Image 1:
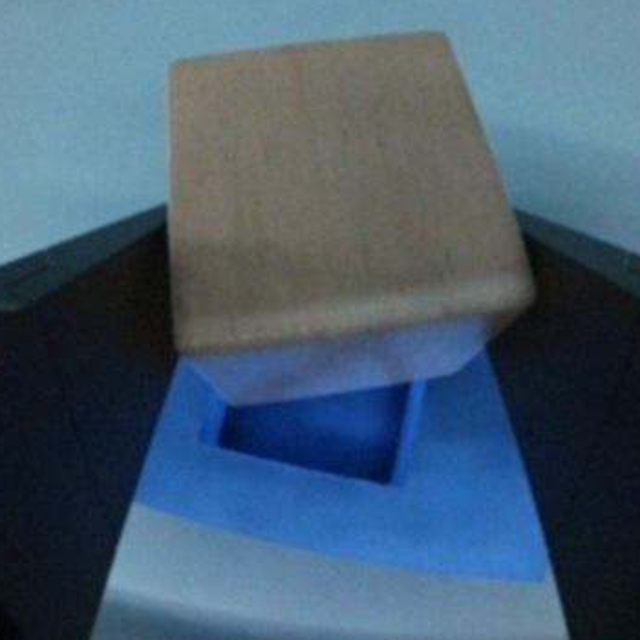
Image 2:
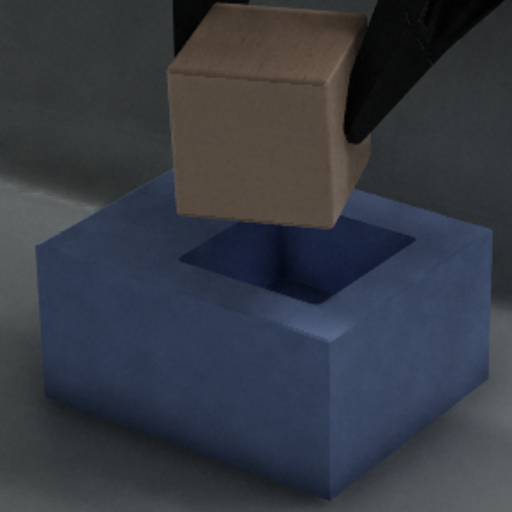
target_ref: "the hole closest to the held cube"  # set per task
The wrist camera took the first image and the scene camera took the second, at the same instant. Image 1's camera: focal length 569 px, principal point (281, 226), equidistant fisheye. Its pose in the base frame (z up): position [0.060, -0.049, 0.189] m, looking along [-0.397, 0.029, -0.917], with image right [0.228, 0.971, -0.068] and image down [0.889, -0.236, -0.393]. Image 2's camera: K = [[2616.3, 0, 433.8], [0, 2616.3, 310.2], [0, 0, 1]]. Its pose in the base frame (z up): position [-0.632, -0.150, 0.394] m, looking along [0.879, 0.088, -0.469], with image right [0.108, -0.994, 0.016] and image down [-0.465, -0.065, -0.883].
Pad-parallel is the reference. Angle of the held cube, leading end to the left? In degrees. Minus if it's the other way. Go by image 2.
0
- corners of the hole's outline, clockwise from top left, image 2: (175, 259), (279, 196), (418, 238), (318, 306)
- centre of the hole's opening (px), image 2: (298, 249)
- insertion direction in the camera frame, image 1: [0.07, 0.39, 0.92]
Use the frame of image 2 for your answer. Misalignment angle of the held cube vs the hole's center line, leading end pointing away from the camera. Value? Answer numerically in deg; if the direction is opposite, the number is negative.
2
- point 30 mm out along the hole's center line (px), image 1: (323, 341)
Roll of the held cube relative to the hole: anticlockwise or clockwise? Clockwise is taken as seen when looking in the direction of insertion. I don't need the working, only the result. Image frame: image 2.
anticlockwise
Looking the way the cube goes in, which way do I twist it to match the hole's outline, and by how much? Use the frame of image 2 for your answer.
Clockwise, 21°
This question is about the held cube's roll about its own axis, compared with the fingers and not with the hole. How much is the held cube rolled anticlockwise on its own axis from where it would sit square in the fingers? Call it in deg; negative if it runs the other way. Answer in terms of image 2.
9
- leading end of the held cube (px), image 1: (327, 281)
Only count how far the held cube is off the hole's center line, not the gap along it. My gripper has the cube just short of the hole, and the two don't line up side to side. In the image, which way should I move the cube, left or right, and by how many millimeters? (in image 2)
Right, 6.1 mm
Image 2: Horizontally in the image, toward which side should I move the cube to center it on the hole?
The right.
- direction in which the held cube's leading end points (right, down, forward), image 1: [0.05, 0.44, 0.90]
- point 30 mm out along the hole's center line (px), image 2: (297, 155)
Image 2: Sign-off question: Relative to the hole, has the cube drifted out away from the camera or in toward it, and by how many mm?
In toward the camera, 11.8 mm
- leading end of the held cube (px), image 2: (276, 186)
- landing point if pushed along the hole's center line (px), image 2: (277, 267)
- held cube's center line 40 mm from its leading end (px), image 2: (269, 57)
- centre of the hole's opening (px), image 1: (323, 366)
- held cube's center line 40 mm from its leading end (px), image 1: (333, 180)
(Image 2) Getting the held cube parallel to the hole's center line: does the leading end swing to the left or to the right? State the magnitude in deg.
left, 2°
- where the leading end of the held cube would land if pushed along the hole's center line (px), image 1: (326, 312)
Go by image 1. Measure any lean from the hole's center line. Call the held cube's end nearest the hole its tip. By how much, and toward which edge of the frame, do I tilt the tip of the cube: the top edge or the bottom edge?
3° toward the top edge
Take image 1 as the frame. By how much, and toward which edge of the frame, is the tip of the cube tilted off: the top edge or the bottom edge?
3° toward the bottom edge
